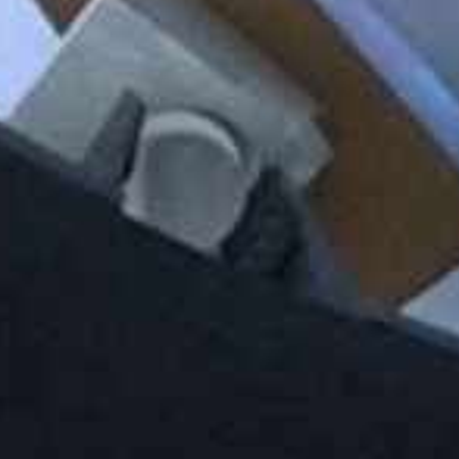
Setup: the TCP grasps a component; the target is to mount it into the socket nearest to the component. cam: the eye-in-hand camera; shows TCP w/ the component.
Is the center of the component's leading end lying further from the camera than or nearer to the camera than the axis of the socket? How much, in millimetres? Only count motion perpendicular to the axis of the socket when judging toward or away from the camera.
3.4 mm nearer
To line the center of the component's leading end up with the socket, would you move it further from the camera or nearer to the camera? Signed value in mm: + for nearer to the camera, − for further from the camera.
-3.4
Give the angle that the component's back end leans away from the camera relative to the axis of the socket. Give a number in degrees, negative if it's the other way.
0
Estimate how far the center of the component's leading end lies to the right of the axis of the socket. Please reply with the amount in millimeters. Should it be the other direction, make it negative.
-4.0
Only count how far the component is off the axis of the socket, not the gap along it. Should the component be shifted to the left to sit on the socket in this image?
No
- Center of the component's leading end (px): (178, 170)
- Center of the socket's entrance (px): (193, 171)
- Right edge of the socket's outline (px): (258, 169)
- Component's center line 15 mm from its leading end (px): (177, 192)
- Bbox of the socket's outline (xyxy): [128, 110, 258, 229]
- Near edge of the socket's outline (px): (192, 110)
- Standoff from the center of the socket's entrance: 7.6 mm
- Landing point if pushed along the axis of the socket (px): (178, 160)
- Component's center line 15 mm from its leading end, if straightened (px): (178, 192)
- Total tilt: 1 degree
